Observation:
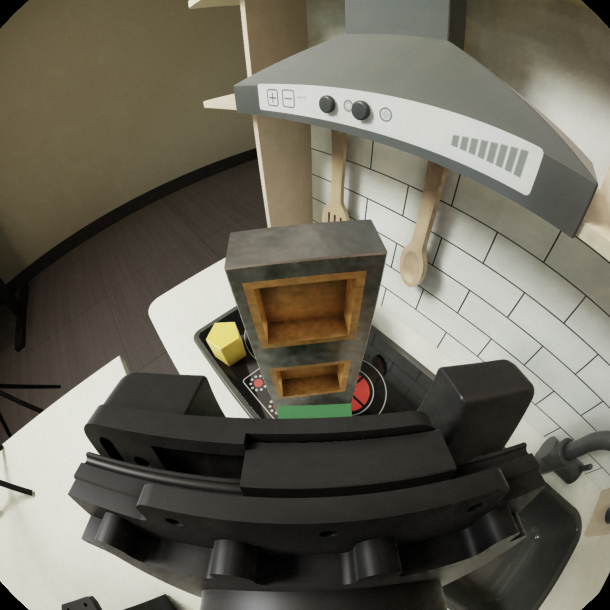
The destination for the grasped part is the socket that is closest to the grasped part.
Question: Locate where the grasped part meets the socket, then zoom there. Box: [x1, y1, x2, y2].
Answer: [250, 340, 380, 470]
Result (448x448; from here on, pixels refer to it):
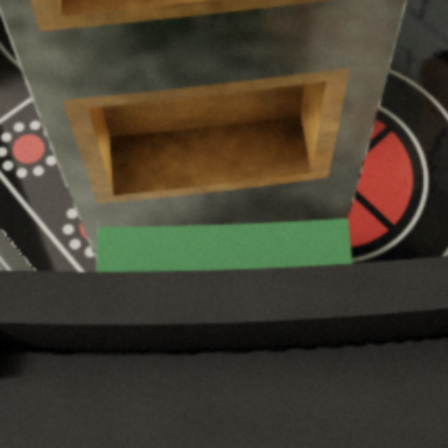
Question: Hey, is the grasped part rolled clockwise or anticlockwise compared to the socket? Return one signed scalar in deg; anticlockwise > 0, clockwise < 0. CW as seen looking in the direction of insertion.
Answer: -1
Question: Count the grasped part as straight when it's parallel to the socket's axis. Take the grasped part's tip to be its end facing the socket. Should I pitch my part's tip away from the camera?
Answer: Yes.
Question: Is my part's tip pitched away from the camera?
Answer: No.
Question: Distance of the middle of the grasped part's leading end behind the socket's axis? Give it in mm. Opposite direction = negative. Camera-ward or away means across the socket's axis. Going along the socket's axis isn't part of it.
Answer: -3.4
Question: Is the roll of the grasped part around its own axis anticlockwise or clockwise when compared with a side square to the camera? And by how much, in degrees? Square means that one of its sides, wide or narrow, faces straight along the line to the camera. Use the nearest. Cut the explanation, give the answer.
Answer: 1° clockwise
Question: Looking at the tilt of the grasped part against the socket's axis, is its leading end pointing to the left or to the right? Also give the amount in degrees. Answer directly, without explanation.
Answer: 5° right
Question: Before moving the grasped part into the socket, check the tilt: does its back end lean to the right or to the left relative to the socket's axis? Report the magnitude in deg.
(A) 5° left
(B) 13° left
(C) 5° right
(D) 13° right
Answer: A
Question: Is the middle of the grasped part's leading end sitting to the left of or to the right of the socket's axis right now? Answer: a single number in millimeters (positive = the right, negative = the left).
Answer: -0.5
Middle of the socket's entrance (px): [210, 144]
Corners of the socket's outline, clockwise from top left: [87, 107], [326, 81], [311, 173], [113, 195]
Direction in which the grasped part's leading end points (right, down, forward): [-0.02, -0.79, 0.61]
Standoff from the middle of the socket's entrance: 22.9 mm
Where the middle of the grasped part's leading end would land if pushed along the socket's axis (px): [206, 137]
